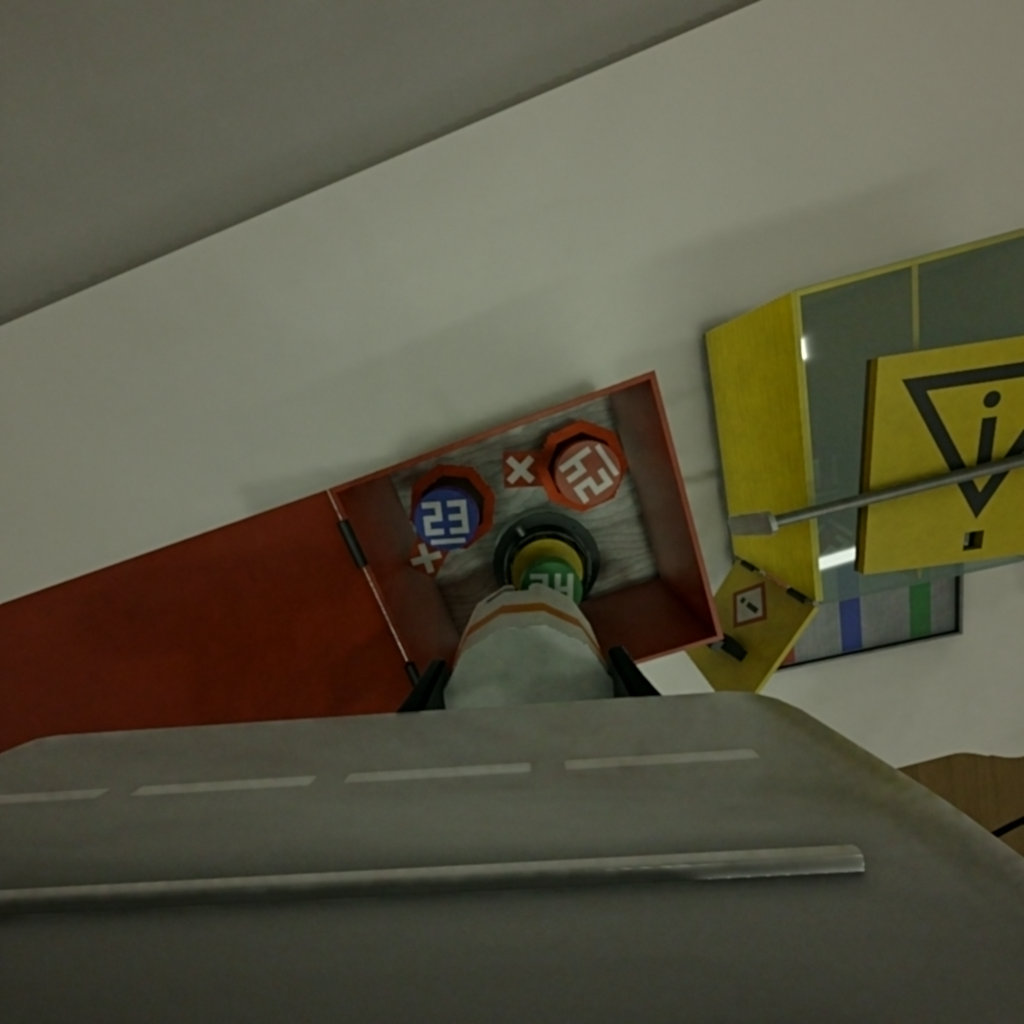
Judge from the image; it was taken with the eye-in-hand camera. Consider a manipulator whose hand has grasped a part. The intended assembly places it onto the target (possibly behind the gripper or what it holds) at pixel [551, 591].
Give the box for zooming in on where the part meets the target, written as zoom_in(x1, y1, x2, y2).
zoom_in(420, 500, 670, 750)
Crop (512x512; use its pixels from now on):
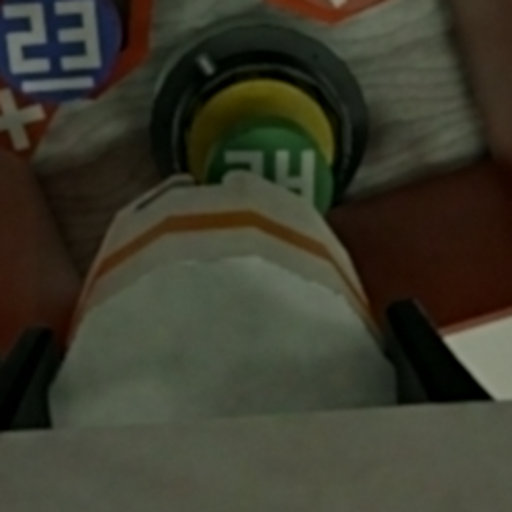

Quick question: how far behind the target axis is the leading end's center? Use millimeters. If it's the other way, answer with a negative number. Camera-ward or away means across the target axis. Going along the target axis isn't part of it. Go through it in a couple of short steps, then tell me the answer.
Leading end at [220, 296], target at [269, 187]
Gap along the axis ≈ 19.0 mm
Pushed straight on, it lands at [217, 255]
Its miss has a component of 61.7 px away from the viewer
Scale that way ≈ 3.5 px/mm
Offset = 61.7 / 3.5 = 17.6 mm
So: +17.6

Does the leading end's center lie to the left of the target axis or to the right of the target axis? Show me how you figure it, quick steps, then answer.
Leading end at [220, 296], target at [269, 187]
Gap along the axis ≈ 19.0 mm
Pushed straight on, it lands at [217, 255]
Its miss has a component of 59.6 px to the left
Scale that way ≈ 3.82 px/mm
Offset = 59.6 / 3.82 = 15.6 mm
So: left

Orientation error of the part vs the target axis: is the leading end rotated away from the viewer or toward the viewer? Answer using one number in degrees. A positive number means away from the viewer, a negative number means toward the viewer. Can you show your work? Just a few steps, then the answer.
If it were straight, the part would be seen about 32° from end-on
It's seen about 27° from end-on
Its back end leans 32 - 27 = 5° toward the viewer, so its leading end points away from the viewer
So: +5

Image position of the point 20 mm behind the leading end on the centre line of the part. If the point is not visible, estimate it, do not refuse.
[221, 340]

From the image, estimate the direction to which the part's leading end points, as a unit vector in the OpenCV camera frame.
[0.03, -0.13, 0.99]

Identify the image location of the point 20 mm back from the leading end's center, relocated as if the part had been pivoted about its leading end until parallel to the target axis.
[223, 349]
